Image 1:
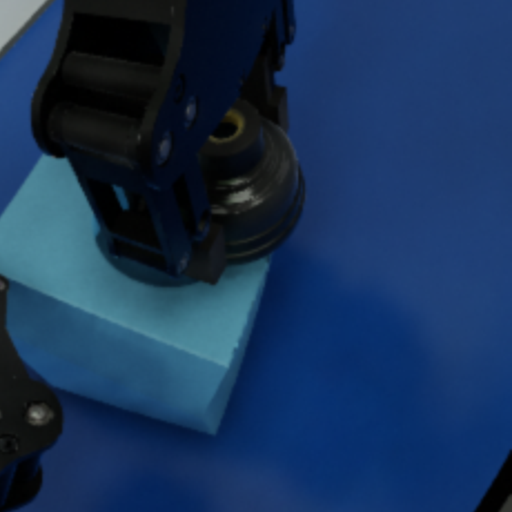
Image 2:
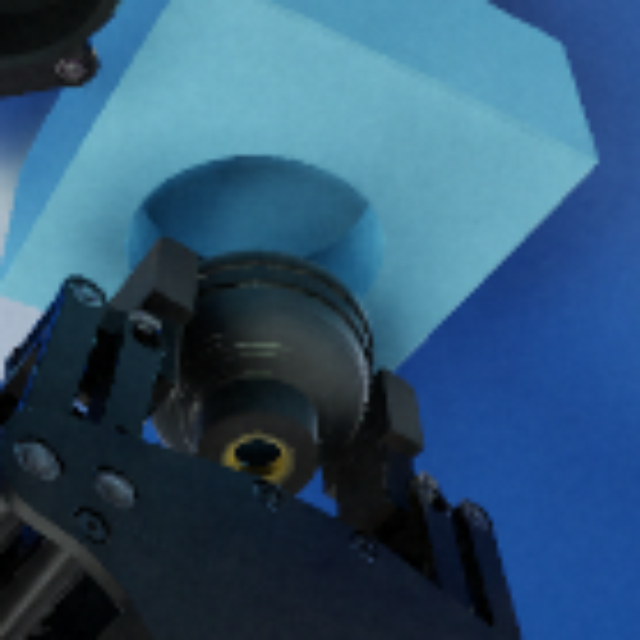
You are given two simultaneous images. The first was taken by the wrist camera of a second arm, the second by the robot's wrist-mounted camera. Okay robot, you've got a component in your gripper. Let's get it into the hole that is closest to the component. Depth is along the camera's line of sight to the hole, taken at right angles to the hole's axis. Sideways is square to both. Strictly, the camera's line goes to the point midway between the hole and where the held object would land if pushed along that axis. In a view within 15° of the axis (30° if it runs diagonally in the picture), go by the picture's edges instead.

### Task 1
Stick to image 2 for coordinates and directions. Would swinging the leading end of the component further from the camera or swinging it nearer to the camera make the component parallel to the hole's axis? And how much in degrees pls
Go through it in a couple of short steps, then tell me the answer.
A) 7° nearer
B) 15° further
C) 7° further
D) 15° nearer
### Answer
Leading end at x=255, y=348
30 mm back along its center line: x=257, y=456
If it were straight, that would be at x=256, y=489
The difference has a component of 27.6 px nearer to the camera
At about 3.58 px/mm, that's 27.6 / 3.58 = 7.7 mm
Its rear end leans asin(7.7 / 30) = 15° that way, so its leading end points further from the camera
Answer: D
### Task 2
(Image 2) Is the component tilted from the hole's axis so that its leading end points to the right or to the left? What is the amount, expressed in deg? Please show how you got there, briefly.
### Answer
Leading end at x=255, y=348
30 mm back along its center line: x=257, y=456
If it were straight, that would be at x=256, y=489
The difference has a component of 1.3 px to the right
At about 6.34 px/mm, that's 1.3 / 6.34 = 0.2 mm
Its rear end leans asin(0.2 / 30) = 0° that way
Answer: 0°
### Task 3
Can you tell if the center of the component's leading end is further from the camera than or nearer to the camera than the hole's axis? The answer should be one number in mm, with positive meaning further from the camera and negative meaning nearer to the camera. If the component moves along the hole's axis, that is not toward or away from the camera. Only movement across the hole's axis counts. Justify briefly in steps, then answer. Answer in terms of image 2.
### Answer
Image 2: leading end at x=255, y=348, hole at x=255, y=253
Image 1: leading end at x=233, y=202, hole at x=167, y=220
Let g be the gap along the axis, d the offset away from image 2's camera, and s the offset to the right in image 2
s ≈ 0.0 mm
In image 2 it looks 16.8 mm out along the axis: 0.71 g + 0.71 d = 16.8
In image 1 it looks 17.8 mm across the axis (right is positive): 0.96 d - 0.3 s = 17.8
Solving: g = 5.1 mm, d = 18.5 mm
Answer: 18.5
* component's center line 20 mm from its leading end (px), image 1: x=227, y=155
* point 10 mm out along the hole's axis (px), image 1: x=171, y=197
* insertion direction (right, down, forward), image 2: [-0.05, -0.73, 0.69]
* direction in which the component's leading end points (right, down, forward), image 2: [-0.06, -0.52, 0.85]
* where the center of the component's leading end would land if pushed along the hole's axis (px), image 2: x=255, y=327
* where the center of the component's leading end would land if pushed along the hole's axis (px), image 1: x=230, y=214
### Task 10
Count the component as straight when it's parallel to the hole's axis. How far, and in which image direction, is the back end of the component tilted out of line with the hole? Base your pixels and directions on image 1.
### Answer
14° to the left
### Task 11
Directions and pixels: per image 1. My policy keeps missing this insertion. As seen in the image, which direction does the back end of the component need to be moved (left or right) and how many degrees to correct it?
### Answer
Right, 14 degrees
